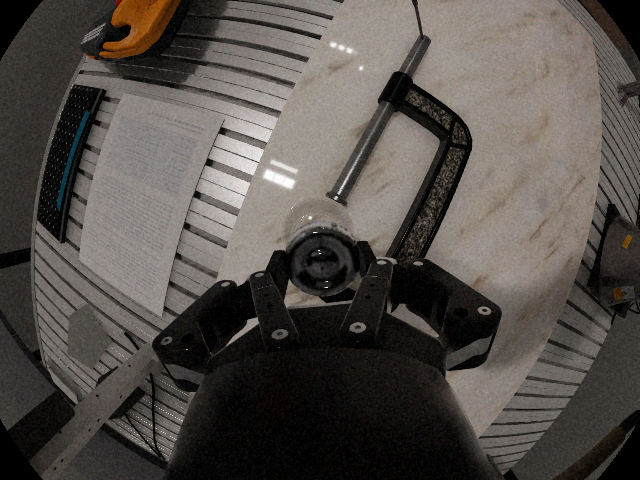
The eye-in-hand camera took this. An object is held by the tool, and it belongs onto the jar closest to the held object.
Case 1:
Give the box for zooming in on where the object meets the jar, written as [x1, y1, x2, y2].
[270, 200, 420, 350]
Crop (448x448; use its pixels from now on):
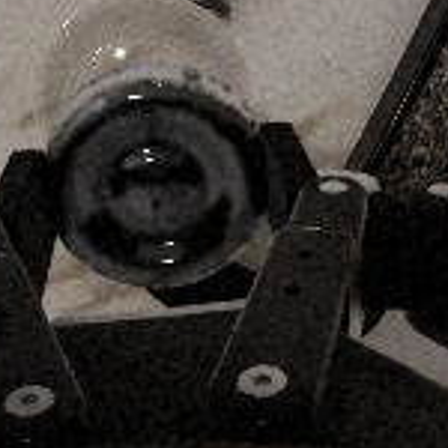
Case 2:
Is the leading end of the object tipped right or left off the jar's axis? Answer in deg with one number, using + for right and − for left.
1
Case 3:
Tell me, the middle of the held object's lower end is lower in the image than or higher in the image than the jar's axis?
Lower
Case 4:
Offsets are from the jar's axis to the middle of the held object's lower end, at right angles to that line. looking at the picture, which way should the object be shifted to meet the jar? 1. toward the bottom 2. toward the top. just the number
2
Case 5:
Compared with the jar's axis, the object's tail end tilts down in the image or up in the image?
Down
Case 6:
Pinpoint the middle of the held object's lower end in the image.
(155, 168)
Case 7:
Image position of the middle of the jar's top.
(142, 116)
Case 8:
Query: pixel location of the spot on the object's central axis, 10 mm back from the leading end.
(155, 185)
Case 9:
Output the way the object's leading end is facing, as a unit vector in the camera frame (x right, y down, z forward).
[0.01, -0.32, 0.95]
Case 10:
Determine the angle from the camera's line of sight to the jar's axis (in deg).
7
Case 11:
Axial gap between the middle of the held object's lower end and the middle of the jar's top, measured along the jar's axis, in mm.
Hard to tell from nearly end-on: about 34 to 57 mm. A side view would settle it.
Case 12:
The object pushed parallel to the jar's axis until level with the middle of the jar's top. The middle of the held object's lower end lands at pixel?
(153, 141)
